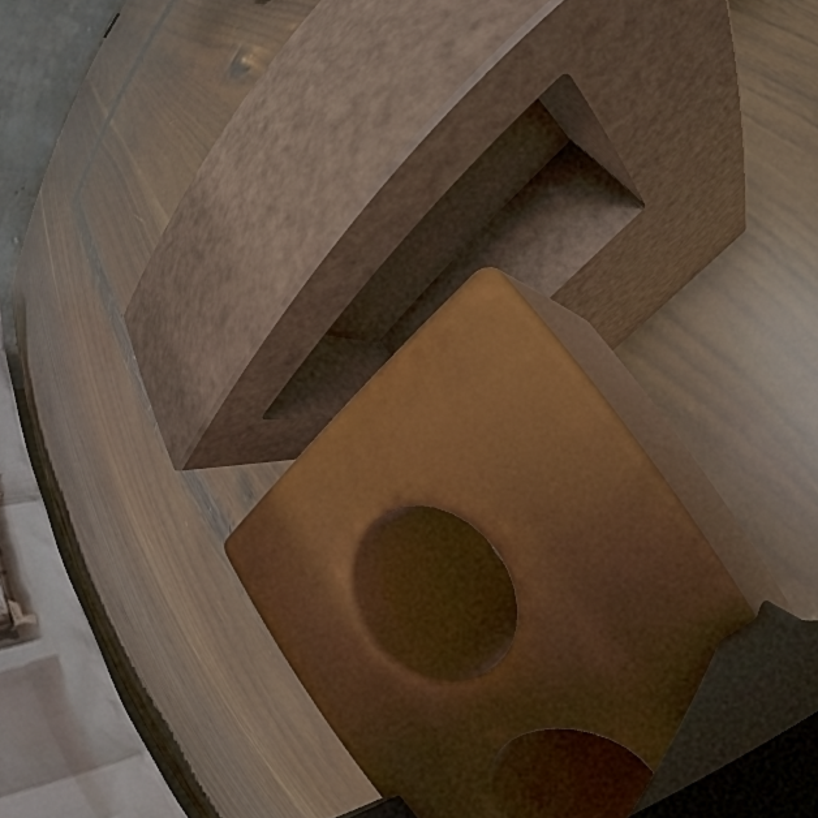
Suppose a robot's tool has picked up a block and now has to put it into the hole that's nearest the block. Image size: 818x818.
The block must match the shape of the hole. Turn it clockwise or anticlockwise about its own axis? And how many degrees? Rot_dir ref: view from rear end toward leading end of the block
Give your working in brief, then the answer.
Across its leading end, its midline runs from (306, 519) to (547, 293)
Matched to the hole, that would run from (308, 519) to (545, 292)
So it's rolled about 1° clockwise
So: Anticlockwise, 1°

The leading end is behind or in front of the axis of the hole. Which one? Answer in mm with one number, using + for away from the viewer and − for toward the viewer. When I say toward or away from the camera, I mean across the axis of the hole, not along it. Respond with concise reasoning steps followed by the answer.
Leading end at (407, 423), hole at (475, 293)
Gap along the axis ≈ 8.5 mm
Pushed straight in, it lands at (378, 378)
Its miss has a component of 12.7 px away from the viewer
Scale that way ≈ 3.17 px/mm
Offset = 12.7 / 3.17 = 4.0 mm
So: 4.0

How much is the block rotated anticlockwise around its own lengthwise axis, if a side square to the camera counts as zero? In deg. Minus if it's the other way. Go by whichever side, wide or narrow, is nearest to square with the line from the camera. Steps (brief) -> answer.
Across its leading end, its midline runs from (306, 519) to (547, 293)
Square to the camera, that would run from (259, 525) to (557, 322)
So it's rolled about 29° anticlockwise
So: 29

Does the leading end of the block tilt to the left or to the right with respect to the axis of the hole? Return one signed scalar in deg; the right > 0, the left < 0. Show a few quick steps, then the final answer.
Leading end at (407, 423)
50 mm back along its center line: (606, 710)
If it were straight, that would be at (605, 719)
The difference has a component of 2.9 px to the right
At about 7.31 px/mm, that's 2.9 / 7.31 = 0.4 mm
Its rear end leans asin(0.4 / 50) = 0° that way
So: 0

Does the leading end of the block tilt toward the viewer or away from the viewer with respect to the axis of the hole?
Toward

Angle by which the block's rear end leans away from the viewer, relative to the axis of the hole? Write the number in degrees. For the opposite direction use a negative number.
4
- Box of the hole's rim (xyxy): [259, 70, 646, 419]
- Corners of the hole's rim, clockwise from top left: (566, 70), (646, 206), (426, 416), (259, 419)
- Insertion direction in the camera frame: [-0.54, -0.79, 0.29]
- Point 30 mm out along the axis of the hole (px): (607, 463)
